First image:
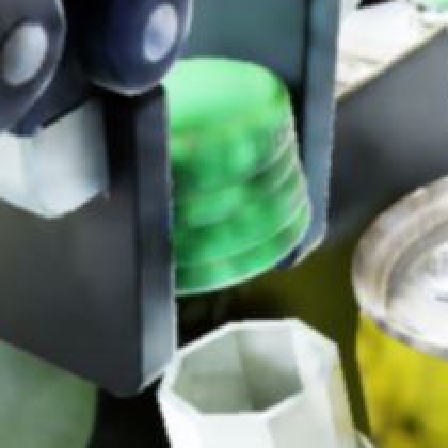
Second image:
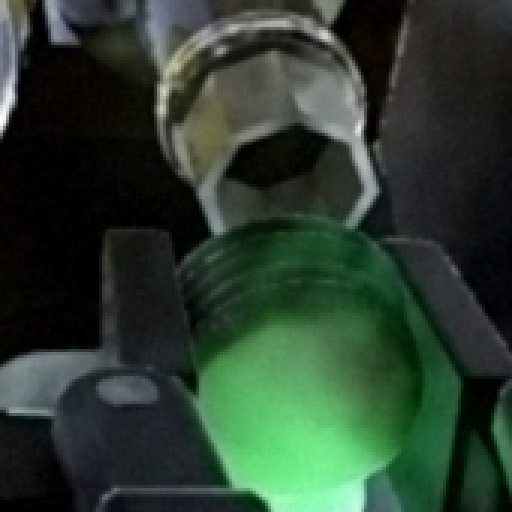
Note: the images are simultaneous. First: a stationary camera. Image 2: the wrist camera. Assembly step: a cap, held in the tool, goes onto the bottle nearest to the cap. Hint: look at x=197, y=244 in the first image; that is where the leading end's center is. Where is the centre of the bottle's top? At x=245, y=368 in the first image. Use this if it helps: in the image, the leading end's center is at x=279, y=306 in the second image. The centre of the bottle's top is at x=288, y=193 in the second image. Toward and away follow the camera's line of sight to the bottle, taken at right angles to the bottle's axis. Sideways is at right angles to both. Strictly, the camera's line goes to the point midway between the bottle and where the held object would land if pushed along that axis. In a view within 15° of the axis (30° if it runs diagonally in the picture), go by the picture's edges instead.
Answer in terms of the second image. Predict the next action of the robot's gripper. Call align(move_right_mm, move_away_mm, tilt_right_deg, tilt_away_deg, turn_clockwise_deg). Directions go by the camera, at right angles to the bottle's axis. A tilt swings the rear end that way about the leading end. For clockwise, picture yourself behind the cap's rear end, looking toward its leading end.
align(4.7, -3.9, 3, 1, 0)
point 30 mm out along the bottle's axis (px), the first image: x=190, y=131
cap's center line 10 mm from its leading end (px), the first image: x=180, y=162
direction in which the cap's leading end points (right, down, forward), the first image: [0.16, 0.86, 0.49]
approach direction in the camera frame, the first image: [0.19, 0.83, 0.53]
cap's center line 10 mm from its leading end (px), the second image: x=291, y=367
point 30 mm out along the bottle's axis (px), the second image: x=345, y=365
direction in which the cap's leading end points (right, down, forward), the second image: [0.02, -0.55, 0.84]
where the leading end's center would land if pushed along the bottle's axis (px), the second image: x=257, y=232
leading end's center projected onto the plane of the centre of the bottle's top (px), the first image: x=222, y=345
